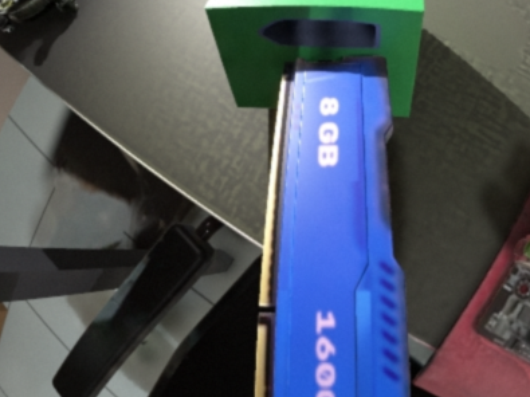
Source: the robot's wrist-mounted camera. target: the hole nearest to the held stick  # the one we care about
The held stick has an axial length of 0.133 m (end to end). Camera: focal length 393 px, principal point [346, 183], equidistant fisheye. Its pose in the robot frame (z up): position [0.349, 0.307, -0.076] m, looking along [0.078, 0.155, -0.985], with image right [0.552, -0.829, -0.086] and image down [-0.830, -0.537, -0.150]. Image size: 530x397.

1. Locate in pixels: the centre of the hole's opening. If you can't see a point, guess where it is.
[317, 33]

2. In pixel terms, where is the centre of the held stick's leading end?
[334, 61]

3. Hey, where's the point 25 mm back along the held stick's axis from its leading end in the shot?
[333, 120]

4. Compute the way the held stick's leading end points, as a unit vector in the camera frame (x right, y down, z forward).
[-0.01, -0.87, 0.49]

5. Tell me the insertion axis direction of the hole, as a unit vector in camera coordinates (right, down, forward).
[0.11, -0.85, 0.52]

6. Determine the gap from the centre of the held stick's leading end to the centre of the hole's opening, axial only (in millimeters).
3.7 mm

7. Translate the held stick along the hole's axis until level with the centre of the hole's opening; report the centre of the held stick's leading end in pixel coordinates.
[335, 54]

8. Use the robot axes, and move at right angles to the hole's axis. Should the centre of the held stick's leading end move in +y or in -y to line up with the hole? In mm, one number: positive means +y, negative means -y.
6.3

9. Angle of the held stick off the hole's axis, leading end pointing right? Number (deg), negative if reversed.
-7

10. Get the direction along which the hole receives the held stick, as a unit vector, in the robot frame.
[0.80, 0.45, -0.39]

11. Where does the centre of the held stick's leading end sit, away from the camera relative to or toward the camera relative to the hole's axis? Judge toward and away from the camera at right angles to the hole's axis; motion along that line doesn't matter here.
Away

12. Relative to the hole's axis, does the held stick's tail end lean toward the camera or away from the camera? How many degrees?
0°

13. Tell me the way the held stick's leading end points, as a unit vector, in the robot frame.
[0.76, 0.55, -0.35]
